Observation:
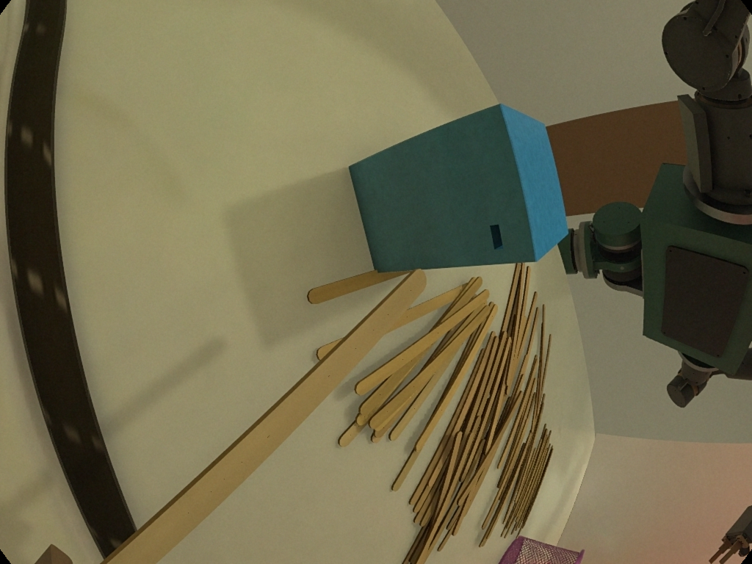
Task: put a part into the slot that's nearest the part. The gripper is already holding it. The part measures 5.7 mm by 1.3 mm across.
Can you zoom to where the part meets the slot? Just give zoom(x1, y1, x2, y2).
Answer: zoom(280, 140, 530, 390)
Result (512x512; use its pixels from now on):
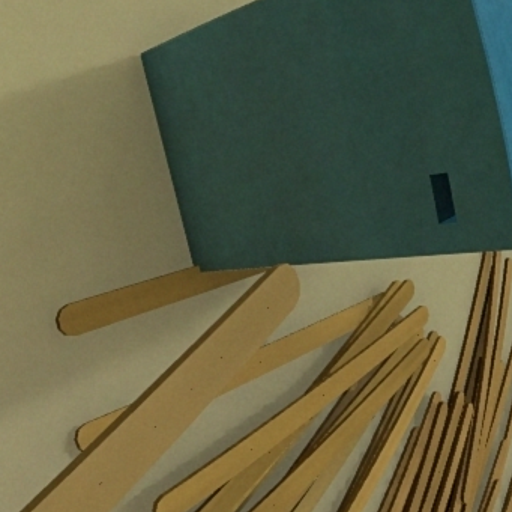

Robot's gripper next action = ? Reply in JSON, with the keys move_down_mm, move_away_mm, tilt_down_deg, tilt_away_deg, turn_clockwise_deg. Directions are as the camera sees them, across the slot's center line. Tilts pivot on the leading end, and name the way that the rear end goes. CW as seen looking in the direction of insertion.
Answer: {"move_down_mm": -0.8, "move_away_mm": -9.3, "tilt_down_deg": -14, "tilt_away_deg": 2, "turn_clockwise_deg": -1}

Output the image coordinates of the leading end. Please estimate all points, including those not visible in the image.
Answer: (293, 276)

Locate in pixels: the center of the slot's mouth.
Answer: (443, 198)

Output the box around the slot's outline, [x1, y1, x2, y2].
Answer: [429, 172, 457, 224]

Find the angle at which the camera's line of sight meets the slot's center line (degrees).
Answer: 26°

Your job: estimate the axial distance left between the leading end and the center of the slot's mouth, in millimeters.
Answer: 28 mm

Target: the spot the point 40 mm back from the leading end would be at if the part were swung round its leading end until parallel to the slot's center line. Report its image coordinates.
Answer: (8, 410)

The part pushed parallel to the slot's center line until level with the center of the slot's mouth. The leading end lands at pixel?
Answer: (398, 225)
